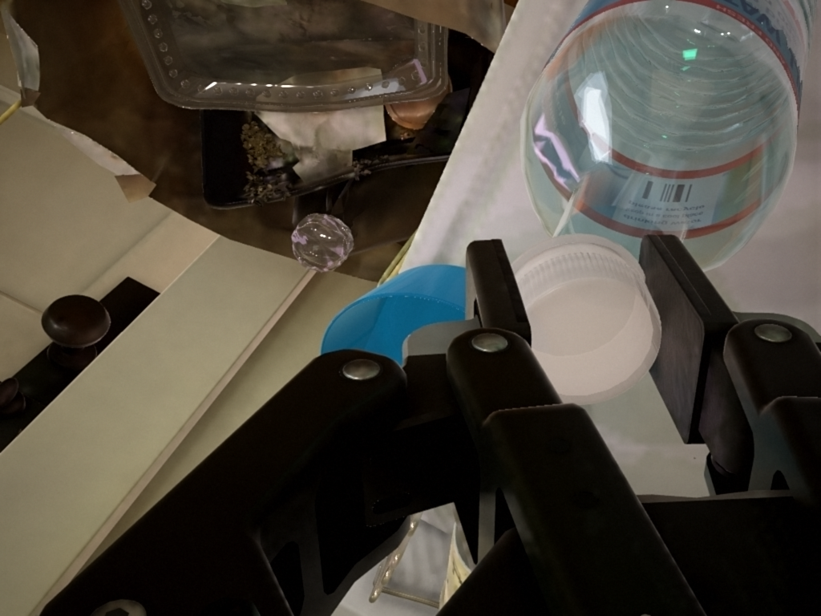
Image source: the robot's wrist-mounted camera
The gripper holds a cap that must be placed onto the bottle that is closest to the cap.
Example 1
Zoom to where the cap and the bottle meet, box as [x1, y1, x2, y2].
[430, 60, 760, 390]
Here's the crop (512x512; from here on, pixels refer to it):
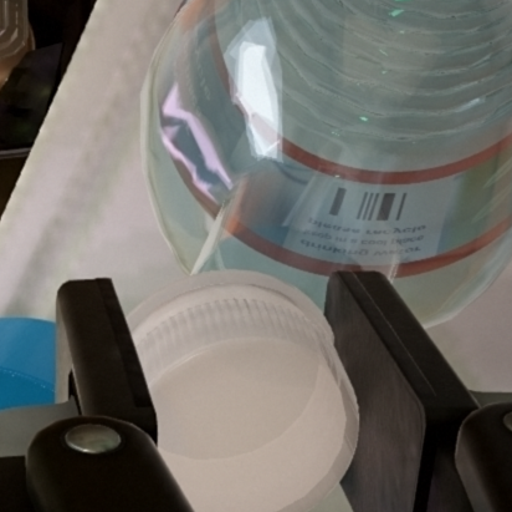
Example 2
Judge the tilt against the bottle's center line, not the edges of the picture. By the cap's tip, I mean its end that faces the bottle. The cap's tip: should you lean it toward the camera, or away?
toward
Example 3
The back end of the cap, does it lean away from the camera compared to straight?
No
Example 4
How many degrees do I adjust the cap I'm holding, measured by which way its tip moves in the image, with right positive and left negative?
20°
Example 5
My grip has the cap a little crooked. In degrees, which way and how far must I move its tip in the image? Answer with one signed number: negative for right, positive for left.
-20°
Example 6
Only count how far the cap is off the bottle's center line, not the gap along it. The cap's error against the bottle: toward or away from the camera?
Away
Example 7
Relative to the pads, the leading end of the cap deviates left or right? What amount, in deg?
0°
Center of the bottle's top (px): [281, 311]
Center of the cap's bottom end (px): [218, 376]
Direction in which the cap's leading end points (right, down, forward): [-0.02, -0.51, 0.86]
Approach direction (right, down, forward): [0.36, -0.58, 0.73]
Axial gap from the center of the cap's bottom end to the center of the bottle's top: 15.6 mm
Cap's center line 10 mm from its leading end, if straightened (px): [198, 426]
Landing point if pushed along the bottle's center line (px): [246, 306]
